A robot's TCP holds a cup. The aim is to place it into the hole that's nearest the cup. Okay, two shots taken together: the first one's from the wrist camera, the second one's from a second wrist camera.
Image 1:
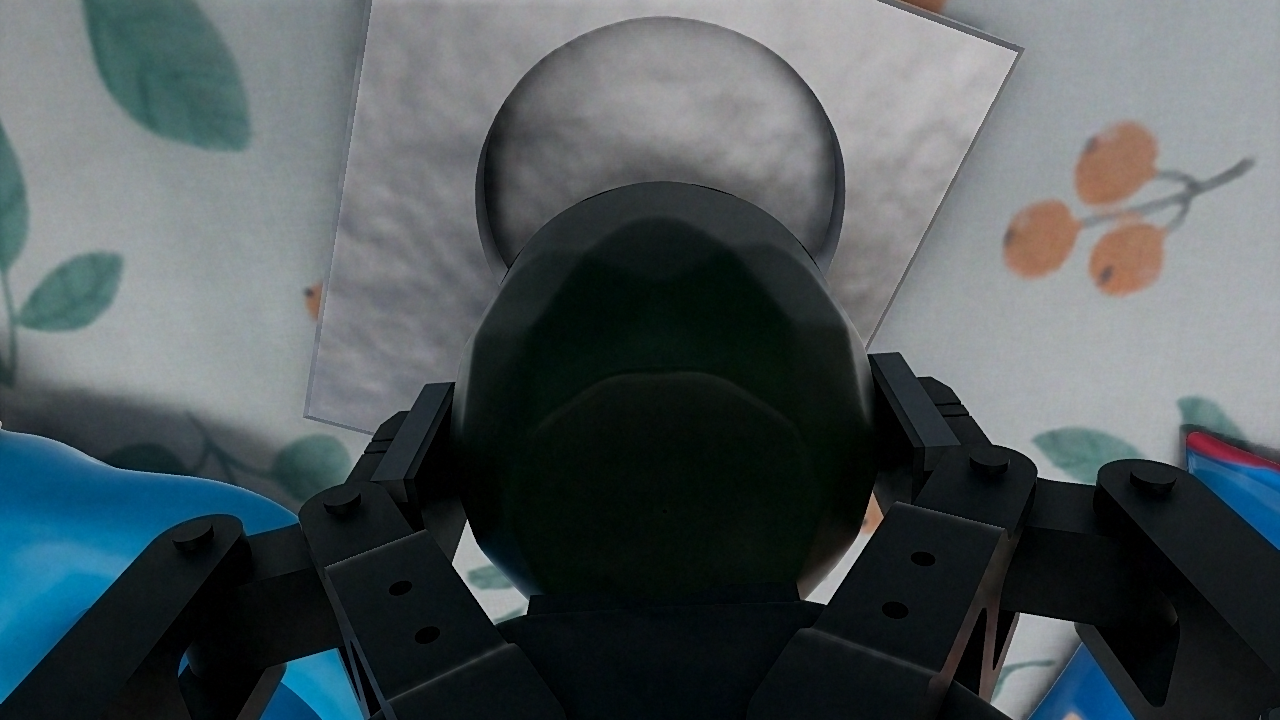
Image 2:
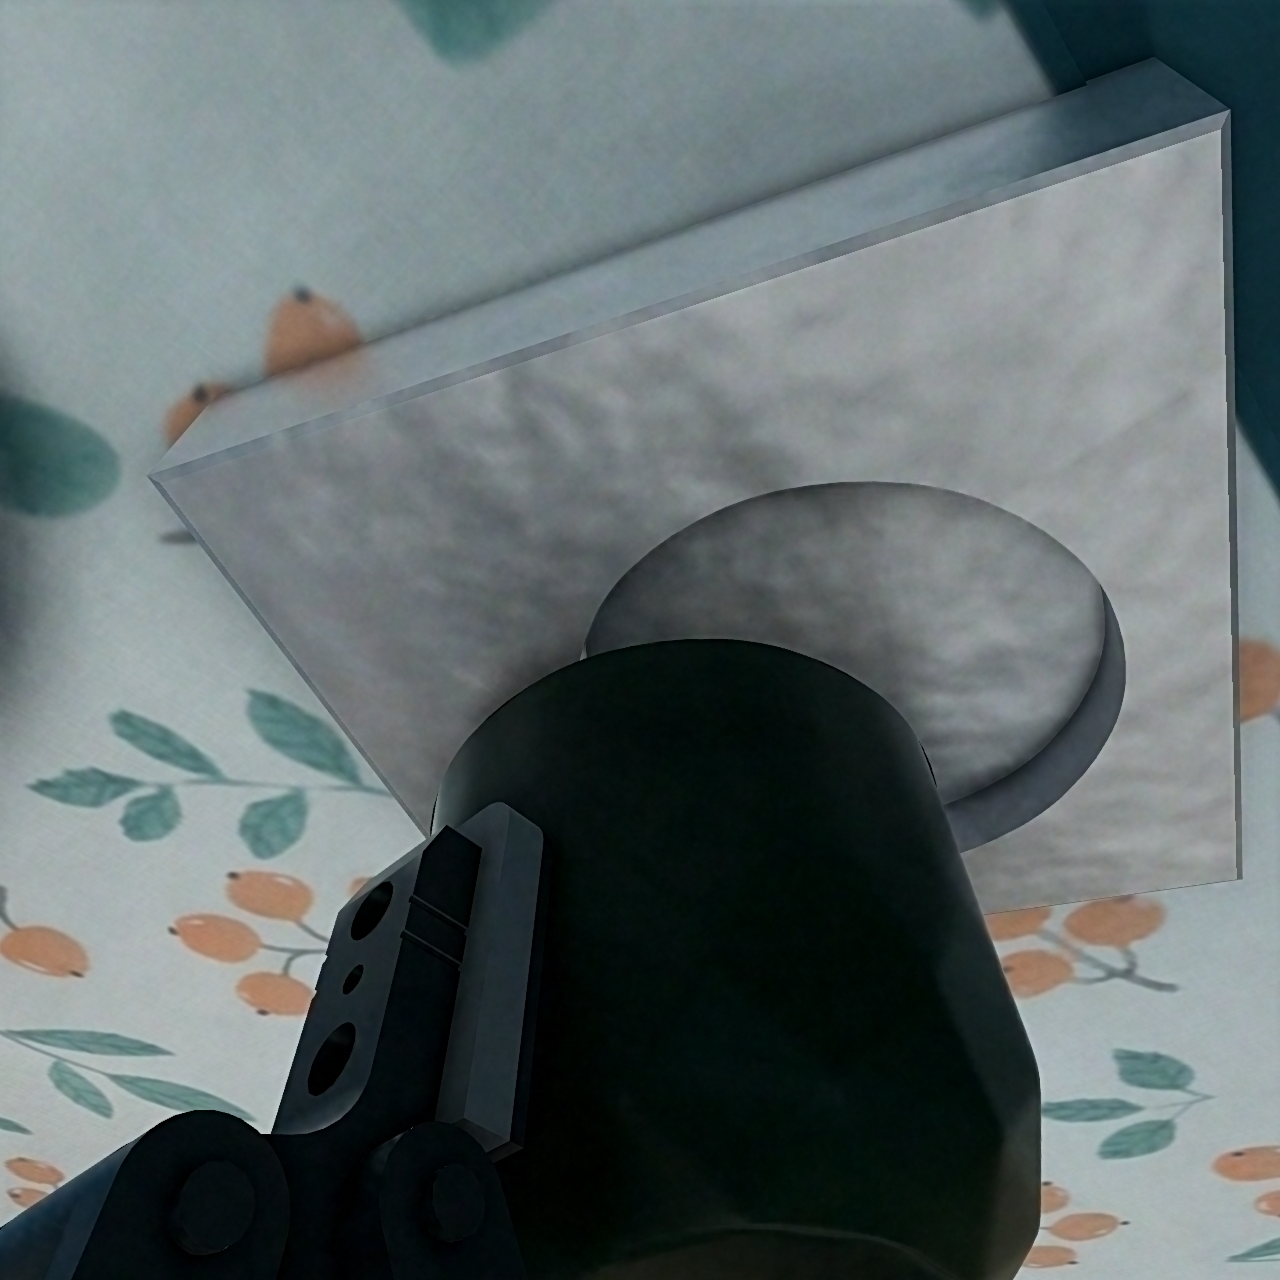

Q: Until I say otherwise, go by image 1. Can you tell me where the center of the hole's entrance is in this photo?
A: x=660, y=215
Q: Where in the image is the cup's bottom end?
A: x=662, y=361
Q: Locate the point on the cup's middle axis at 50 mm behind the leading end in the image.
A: x=663, y=458
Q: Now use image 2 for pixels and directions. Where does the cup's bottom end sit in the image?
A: x=686, y=851
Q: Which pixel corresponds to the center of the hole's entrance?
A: x=840, y=711
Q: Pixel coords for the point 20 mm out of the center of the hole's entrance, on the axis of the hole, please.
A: x=850, y=813
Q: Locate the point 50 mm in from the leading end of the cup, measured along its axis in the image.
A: x=726, y=1167
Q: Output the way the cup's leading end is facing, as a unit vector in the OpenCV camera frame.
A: [-0.05, -0.54, 0.84]
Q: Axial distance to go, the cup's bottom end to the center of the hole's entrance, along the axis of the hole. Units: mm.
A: 13.7 mm
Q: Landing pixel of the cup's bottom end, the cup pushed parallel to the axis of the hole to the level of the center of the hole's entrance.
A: x=690, y=785
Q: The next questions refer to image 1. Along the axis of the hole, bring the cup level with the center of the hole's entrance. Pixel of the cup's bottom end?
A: x=662, y=333
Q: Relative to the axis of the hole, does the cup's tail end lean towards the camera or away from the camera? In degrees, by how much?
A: towards, 11°
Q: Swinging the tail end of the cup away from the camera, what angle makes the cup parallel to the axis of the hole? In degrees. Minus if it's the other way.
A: 11
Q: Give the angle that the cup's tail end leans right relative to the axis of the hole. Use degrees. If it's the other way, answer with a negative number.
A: -1
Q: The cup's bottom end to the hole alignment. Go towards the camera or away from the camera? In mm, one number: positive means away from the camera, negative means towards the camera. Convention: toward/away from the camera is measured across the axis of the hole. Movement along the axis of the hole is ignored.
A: -29.0
